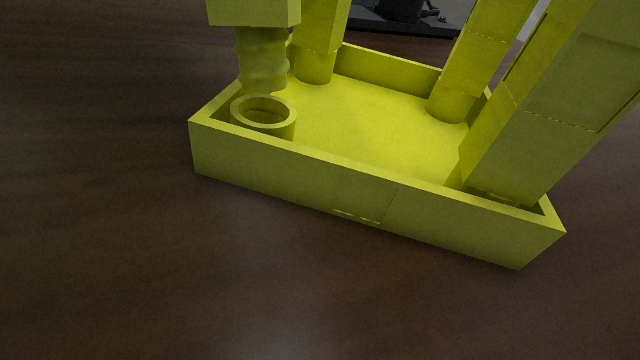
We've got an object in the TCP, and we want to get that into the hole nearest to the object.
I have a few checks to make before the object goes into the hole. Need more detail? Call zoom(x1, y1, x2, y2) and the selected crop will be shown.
zoom(170, 0, 390, 220)
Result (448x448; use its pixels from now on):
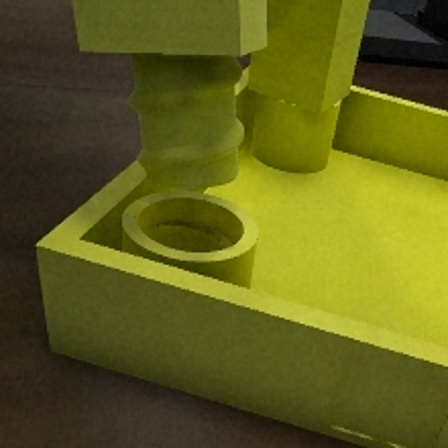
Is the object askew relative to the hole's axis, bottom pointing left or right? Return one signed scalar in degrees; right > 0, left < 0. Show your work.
Bottom at (192, 176)
30 mm back along its center line: (180, 21)
If it were straight, that would be at (201, 28)
The difference has a component of 22.3 px left
At about 5.33 px/mm, that's 22.3 / 5.33 = 4.2 mm
Its top leans asin(4.2 / 30) = 8° that way, so its bottom points right
=> 8
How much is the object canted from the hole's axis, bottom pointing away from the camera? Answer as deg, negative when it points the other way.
-12
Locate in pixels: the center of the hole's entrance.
(192, 223)
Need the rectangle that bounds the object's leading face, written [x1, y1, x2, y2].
[146, 166, 238, 189]
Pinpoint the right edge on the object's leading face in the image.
(239, 176)
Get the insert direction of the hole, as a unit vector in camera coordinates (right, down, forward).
[-0.18, 0.72, 0.67]
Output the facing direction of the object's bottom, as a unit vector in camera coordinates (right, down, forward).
[-0.02, 0.85, 0.52]
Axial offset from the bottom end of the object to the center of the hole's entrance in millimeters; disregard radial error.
12.1 mm
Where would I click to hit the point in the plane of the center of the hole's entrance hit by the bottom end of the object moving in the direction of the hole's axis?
(189, 224)
